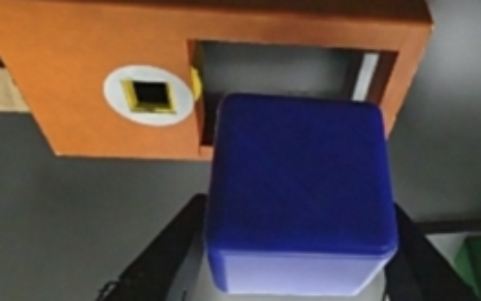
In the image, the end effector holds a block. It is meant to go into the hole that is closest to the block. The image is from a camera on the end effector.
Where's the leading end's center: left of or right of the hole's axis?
Right
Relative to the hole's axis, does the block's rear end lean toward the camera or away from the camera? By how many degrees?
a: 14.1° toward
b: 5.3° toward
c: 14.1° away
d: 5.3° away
d
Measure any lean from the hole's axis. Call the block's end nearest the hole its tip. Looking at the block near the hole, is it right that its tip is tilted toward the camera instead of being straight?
Yes
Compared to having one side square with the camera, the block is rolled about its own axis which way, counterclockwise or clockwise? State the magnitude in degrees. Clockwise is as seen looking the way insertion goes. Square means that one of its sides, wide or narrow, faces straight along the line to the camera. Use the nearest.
5.5° clockwise
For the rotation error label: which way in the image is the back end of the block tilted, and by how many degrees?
Left, 1.5°
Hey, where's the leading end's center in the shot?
[295, 133]
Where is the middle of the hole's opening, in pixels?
[287, 104]
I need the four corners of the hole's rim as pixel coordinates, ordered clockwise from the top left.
[185, 39], [398, 51], [362, 151], [199, 145]
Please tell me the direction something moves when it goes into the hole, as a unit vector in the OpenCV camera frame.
[-0.03, -0.80, 0.60]
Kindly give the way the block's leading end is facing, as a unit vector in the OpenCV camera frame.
[0.00, -0.85, 0.52]
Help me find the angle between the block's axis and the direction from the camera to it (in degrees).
56.8
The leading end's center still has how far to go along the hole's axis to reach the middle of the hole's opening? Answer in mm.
11.4 mm
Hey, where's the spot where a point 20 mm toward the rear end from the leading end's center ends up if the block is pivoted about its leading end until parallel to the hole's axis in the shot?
[297, 195]
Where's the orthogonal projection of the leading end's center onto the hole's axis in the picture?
[287, 134]
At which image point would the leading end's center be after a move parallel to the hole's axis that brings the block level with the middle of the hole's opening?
[295, 103]
